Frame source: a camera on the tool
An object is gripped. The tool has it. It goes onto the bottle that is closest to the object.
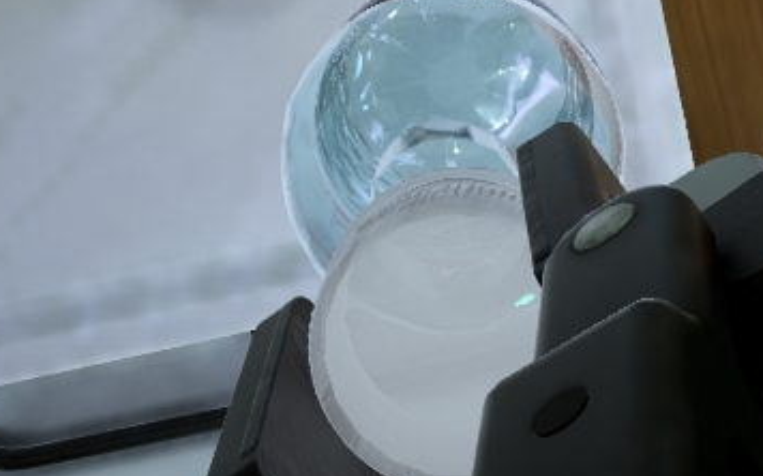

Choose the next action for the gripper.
Swing the object's tail end 3 degrees to the right, pivoting on its leading end. Shift the object 2.9 mm to the left and 6.7 mm toward the bottom of the picture. Then slide it straight on.
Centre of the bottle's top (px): [447, 217]
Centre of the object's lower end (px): [466, 308]
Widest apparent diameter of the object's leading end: 288 px
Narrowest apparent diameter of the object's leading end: 281 px
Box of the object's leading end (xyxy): [323, 166, 610, 449]
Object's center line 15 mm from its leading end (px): [456, 353]
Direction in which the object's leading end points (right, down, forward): [0.02, -0.08, 1.00]
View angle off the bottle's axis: 12 degrees

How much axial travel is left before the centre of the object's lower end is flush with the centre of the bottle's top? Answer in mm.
Can't tell exactly when looking along the axis: probably 53 to 76 mm. A look from the side would settle it.
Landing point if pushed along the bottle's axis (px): [466, 172]
